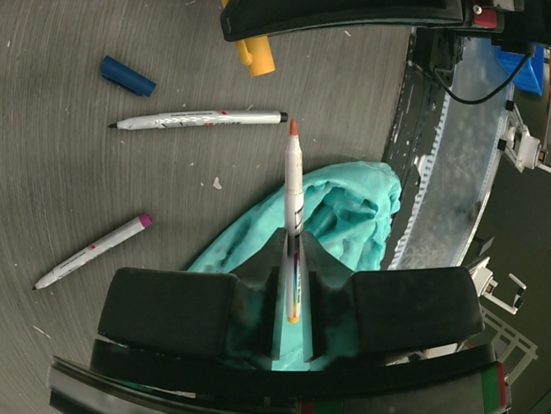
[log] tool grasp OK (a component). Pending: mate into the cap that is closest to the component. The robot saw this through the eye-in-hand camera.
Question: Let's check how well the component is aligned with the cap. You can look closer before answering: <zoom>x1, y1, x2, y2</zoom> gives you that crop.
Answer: <zoom>170, 30, 350, 210</zoom>
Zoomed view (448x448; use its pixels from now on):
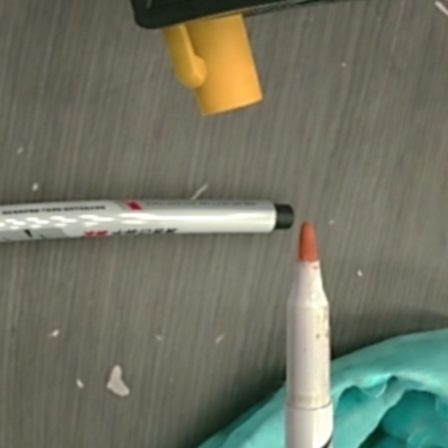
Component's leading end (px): x=306, y=221
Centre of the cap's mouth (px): x=231, y=106
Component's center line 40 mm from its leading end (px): x=308, y=416
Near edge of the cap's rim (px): x=231, y=108
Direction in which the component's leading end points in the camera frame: [-0.03, -0.89, -0.45]
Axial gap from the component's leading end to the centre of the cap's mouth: 24.6 mm
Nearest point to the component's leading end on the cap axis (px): x=267, y=235
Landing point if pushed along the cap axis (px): x=274, y=94
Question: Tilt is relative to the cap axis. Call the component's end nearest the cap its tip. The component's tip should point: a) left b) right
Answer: a
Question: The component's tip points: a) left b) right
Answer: b
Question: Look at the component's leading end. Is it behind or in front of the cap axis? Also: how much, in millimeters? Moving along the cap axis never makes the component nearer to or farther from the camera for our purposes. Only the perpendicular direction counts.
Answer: Hard to tell from this view: somewhere between 2.0 mm in front and 10.0 mm behind. I'd look again from closer, or from another side.
